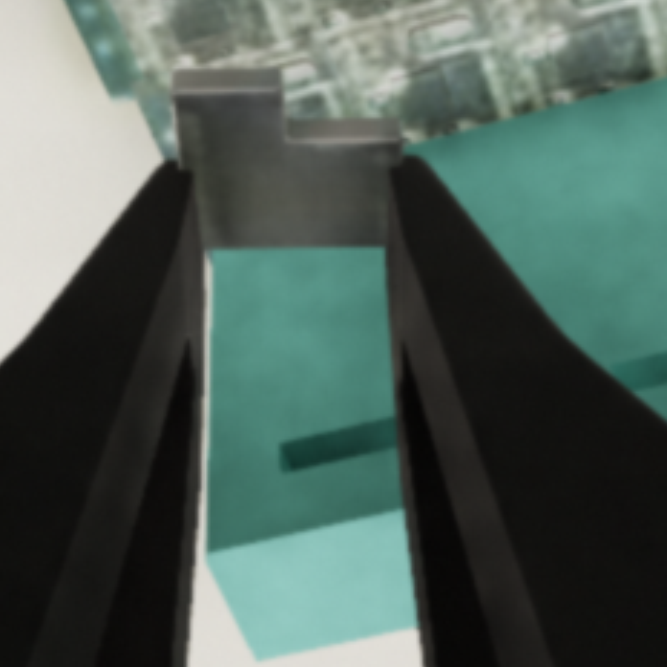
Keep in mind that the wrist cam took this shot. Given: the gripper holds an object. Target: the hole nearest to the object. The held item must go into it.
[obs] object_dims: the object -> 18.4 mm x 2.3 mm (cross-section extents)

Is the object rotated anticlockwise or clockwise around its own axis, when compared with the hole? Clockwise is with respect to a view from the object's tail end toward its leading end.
clockwise
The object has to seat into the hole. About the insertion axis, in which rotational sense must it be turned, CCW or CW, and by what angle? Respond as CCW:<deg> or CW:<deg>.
CCW:3.7
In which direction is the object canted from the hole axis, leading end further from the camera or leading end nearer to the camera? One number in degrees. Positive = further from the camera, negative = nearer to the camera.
+14.5
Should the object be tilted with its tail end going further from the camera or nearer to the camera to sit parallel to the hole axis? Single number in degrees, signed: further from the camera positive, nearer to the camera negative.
+14.5
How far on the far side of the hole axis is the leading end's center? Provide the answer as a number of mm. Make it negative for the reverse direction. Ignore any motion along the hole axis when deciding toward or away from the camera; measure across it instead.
-1.7
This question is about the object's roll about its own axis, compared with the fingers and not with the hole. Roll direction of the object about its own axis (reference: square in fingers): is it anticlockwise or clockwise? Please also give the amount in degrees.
clockwise, 0.5°
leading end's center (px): [294, 239]
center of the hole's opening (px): [376, 435]
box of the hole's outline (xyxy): [279, 397, 477, 474]
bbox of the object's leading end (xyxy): [188, 226, 401, 252]
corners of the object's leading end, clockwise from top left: [190, 229], [399, 226], [401, 248], [188, 252]
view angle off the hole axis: 41.3°
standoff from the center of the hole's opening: 27.6 mm
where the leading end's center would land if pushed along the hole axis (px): [378, 450]
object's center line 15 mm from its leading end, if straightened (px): [241, 105]
